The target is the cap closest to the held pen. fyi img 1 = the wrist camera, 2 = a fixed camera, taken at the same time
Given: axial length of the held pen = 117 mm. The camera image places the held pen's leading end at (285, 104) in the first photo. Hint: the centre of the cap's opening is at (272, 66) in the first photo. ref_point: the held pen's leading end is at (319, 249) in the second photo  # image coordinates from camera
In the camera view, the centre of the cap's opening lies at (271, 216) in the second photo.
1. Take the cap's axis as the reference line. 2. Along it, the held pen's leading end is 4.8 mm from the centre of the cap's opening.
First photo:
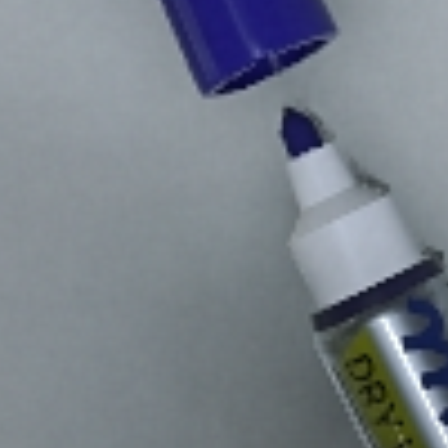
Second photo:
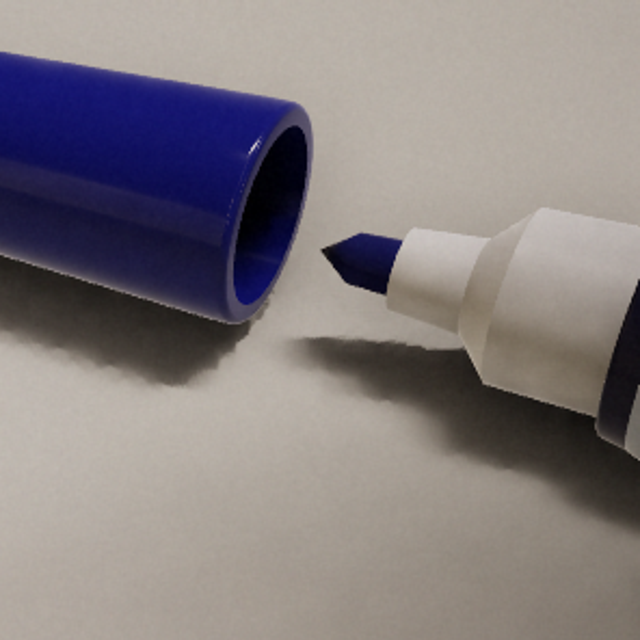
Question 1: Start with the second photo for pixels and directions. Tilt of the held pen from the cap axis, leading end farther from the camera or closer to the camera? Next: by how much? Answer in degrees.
0 degrees
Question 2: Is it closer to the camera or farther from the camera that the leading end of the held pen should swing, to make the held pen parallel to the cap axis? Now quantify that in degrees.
0 degrees
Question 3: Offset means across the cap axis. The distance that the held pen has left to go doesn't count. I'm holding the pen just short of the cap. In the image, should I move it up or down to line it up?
up
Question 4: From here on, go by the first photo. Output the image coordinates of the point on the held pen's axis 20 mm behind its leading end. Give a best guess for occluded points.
(353, 248)
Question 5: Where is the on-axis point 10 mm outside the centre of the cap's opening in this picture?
(306, 138)
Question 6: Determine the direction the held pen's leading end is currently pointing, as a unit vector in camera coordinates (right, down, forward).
[-0.43, -0.90, -0.03]
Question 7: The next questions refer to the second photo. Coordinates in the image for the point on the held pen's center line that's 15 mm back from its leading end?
(501, 294)
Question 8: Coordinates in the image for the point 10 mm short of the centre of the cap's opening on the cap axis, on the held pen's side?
(386, 244)
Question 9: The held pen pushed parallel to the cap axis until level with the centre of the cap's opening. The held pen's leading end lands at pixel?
(265, 236)
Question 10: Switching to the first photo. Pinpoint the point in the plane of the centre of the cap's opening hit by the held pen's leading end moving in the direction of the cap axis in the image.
(268, 69)
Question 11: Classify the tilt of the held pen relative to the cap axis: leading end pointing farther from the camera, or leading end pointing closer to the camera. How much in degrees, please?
0 degrees
